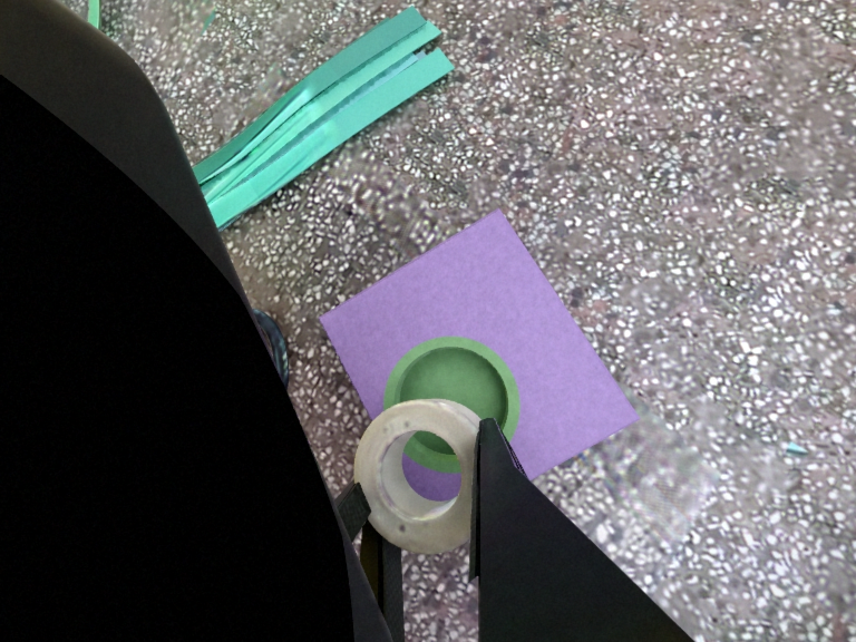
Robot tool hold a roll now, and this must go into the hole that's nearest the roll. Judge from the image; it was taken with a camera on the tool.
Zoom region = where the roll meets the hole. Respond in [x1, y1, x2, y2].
[270, 260, 630, 620]
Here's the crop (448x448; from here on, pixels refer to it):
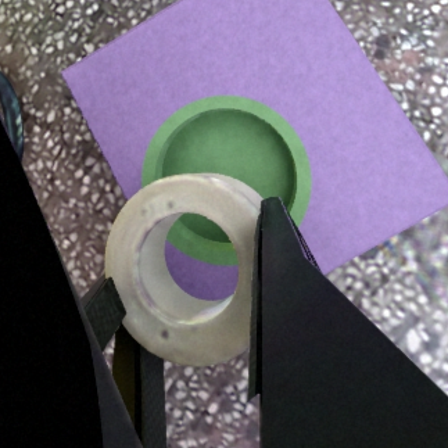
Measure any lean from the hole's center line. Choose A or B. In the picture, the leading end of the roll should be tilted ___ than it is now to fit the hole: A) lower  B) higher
B
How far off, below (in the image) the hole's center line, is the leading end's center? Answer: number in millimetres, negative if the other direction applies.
18
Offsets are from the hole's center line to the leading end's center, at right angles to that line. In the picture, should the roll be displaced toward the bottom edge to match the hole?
No
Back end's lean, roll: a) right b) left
b
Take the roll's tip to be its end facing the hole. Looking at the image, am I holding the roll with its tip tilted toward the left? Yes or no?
No
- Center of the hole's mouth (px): [224, 178]
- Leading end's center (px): [207, 252]
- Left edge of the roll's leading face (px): [135, 247]
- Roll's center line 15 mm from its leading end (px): [190, 264]
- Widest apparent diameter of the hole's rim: 144 px
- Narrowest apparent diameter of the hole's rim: 141 px
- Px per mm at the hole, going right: 3.2
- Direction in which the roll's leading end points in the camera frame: [0.30, 0.19, 0.94]
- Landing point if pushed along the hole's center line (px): [214, 236]
